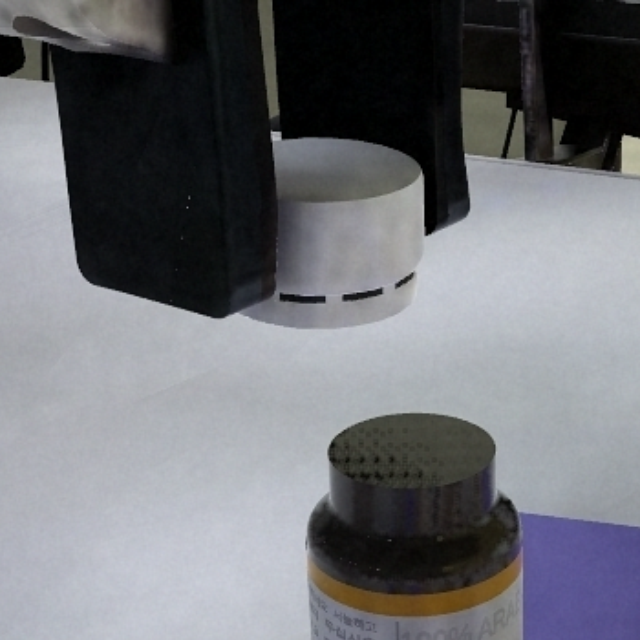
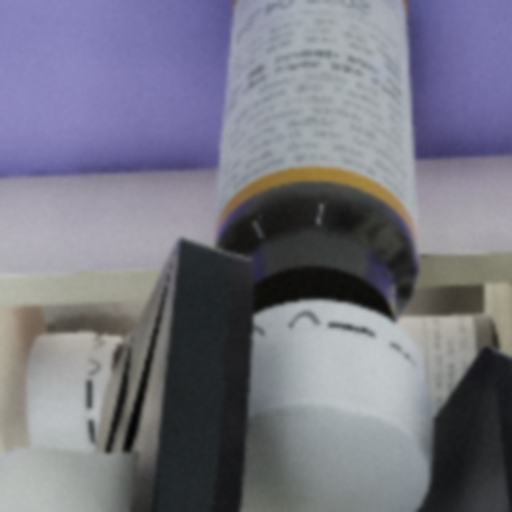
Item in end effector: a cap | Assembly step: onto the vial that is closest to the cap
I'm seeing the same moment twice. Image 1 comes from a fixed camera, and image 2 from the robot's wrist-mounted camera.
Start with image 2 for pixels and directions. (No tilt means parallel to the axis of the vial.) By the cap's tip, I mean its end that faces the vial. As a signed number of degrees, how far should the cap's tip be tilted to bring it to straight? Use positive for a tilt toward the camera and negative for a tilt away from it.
-3°

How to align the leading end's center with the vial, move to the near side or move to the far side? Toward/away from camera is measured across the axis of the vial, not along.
Far side

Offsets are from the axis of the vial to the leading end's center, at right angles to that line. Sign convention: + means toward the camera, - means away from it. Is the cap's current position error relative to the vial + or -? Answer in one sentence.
The error is +.

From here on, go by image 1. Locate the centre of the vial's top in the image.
(411,448)

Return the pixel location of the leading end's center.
(318,290)

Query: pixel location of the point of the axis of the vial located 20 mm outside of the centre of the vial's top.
(405,274)

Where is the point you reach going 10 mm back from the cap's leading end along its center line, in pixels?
(318,199)

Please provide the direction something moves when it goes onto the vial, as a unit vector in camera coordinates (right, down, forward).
[0.04, 0.90, 0.44]

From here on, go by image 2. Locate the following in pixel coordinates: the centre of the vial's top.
(313,330)

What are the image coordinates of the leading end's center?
(319,374)

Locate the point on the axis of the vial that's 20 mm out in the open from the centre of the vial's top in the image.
(310,463)

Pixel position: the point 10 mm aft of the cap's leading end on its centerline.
(317,453)

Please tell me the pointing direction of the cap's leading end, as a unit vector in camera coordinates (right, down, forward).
[0.00, -0.72, 0.70]

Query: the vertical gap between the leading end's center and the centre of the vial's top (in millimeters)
17

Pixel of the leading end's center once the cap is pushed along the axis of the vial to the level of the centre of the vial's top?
(321,262)

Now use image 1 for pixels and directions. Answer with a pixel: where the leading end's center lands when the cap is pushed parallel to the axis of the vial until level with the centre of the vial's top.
(327,438)

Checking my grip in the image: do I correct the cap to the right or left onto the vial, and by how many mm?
Right, 9 mm

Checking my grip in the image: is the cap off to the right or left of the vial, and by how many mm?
Left, 9 mm
